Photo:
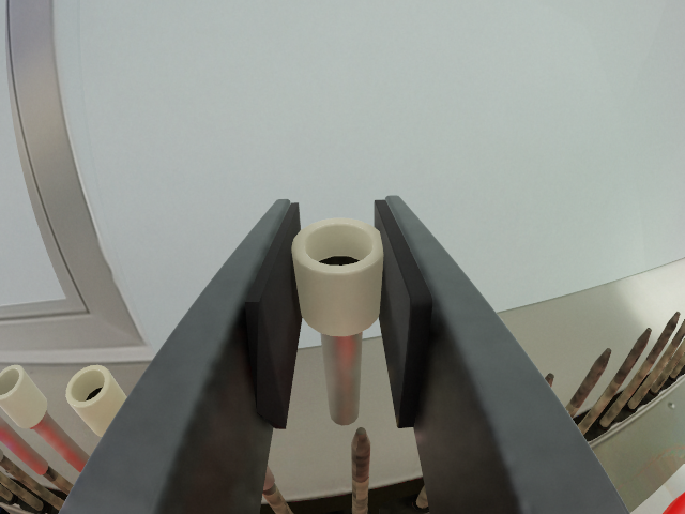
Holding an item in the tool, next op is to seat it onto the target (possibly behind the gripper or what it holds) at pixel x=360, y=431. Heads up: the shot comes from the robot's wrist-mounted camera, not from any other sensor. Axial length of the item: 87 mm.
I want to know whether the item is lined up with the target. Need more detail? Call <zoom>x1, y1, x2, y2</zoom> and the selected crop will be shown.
<zoom>280, 380, 390, 490</zoom>
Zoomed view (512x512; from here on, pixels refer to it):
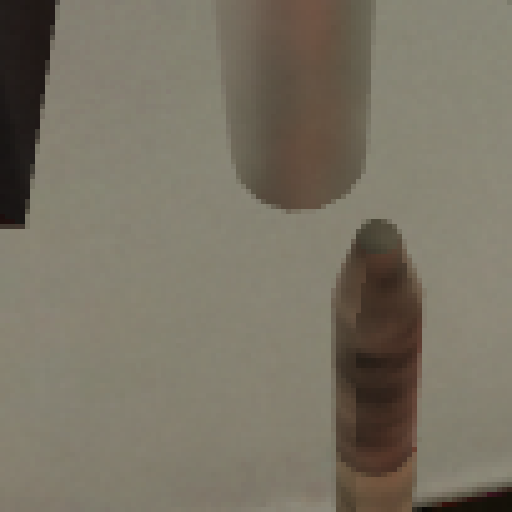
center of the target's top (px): (377, 236)
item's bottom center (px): (299, 151)
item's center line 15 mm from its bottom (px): (296, 74)
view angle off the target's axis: 30°
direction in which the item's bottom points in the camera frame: [0.02, 0.78, 0.62]
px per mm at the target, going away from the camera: 9.0
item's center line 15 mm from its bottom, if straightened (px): (293, 54)
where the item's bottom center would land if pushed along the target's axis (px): (302, 205)
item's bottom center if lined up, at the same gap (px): (378, 183)
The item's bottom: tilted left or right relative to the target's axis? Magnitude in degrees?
1° left
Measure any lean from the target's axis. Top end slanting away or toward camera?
toward
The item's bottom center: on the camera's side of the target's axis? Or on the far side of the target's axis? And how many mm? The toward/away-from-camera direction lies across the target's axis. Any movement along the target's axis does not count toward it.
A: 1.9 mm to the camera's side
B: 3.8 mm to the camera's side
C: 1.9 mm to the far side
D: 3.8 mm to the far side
D
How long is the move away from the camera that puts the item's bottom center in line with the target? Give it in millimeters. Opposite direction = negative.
-3.8
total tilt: 8°
